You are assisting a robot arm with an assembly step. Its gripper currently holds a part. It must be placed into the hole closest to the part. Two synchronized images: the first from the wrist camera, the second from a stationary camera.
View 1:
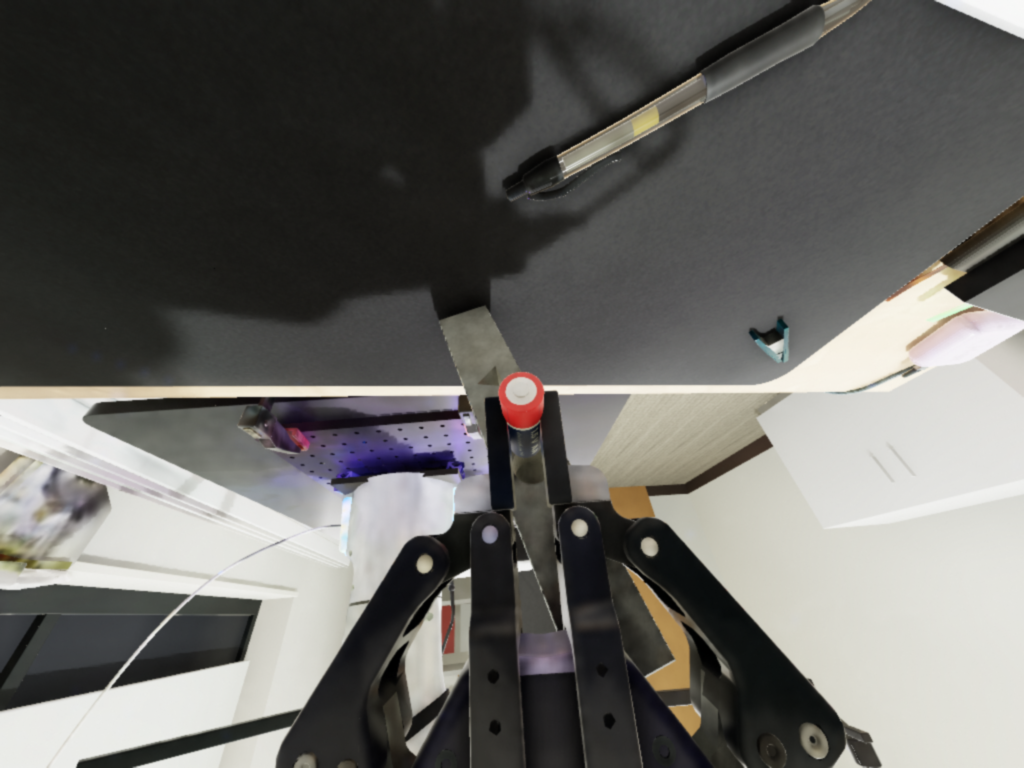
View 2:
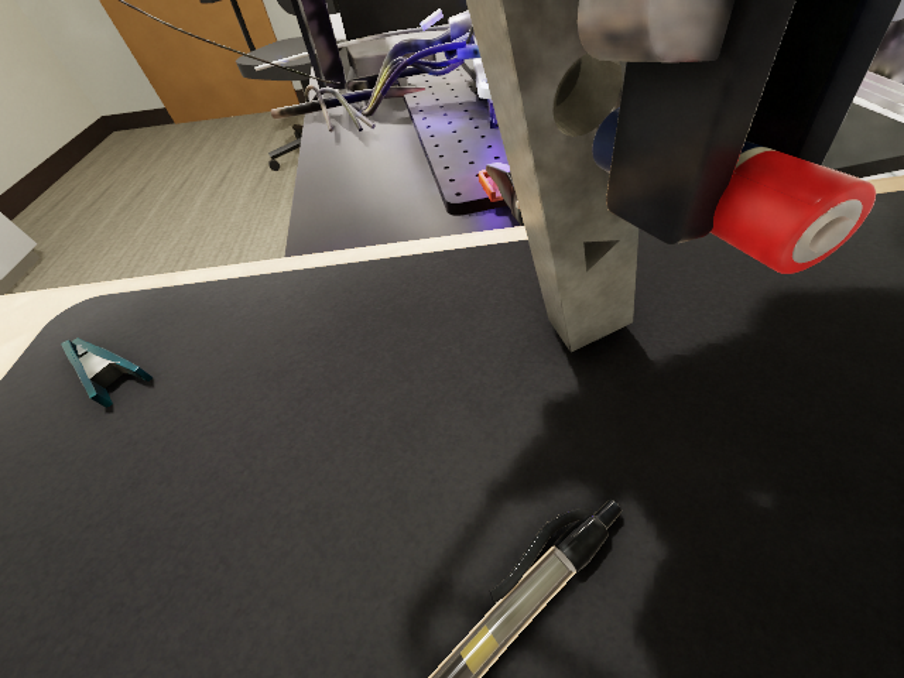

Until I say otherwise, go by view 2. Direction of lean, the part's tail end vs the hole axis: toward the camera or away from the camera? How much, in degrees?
toward, 4°
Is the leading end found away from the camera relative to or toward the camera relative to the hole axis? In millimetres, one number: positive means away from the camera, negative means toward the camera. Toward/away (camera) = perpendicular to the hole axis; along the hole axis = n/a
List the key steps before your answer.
View 2: leading end at (617, 137), hole at (587, 96)
View 1: leading end at (525, 442), hole at (531, 464)
Let g be the gap along the axis, d the offset away from view 2's camera, and s the offset downward in view 2
s ≈ 3.6 mm
In view 2 it looks 11.1 mm out along the axis: 0.61 g + 0.79 d - 0.02 s = 11.1
In view 1 it looks -2.1 mm across the axis (right is positive): -0.87 d + 0.49 s = -2.1
Solving: g = 12.6 mm, d = 4.4 mm
Final answer: 4.4
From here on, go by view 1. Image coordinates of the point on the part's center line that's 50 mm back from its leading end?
(521, 389)
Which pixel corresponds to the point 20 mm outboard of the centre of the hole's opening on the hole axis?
(530, 446)
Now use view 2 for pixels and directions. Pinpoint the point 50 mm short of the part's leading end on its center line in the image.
(829, 234)
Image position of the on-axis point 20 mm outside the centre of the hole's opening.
(636, 126)
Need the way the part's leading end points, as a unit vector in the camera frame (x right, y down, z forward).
[-0.28, -0.66, 0.70]
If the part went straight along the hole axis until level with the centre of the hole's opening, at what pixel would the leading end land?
(589, 118)
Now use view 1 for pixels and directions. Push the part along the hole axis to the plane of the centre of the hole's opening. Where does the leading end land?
(526, 453)
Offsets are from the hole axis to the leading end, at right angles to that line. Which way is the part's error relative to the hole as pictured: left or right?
Left
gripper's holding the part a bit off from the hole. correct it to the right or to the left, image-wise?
to the right
